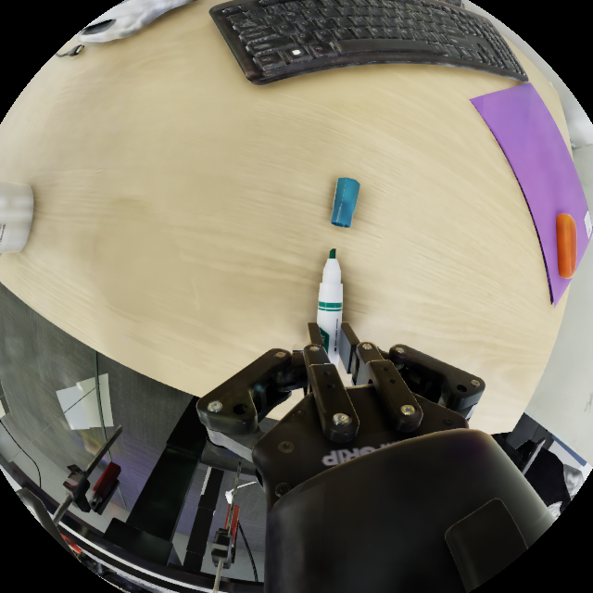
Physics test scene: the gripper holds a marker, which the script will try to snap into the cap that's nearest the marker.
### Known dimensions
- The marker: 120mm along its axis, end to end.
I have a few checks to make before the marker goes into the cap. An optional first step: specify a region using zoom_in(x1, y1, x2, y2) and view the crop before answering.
zoom_in(280, 200, 380, 300)
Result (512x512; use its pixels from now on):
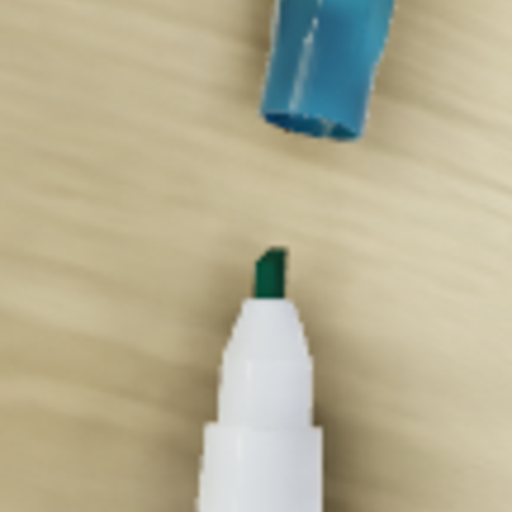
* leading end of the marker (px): x=274, y=246
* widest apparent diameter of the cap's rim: 96 px
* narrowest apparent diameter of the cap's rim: 18 px
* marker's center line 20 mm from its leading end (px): x=268, y=392
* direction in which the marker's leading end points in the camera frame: [0.04, -0.99, -0.12]
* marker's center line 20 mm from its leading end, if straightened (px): x=243, y=389
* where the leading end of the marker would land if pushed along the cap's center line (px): x=298, y=127
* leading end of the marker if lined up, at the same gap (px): x=285, y=247
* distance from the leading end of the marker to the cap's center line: 2.4 mm
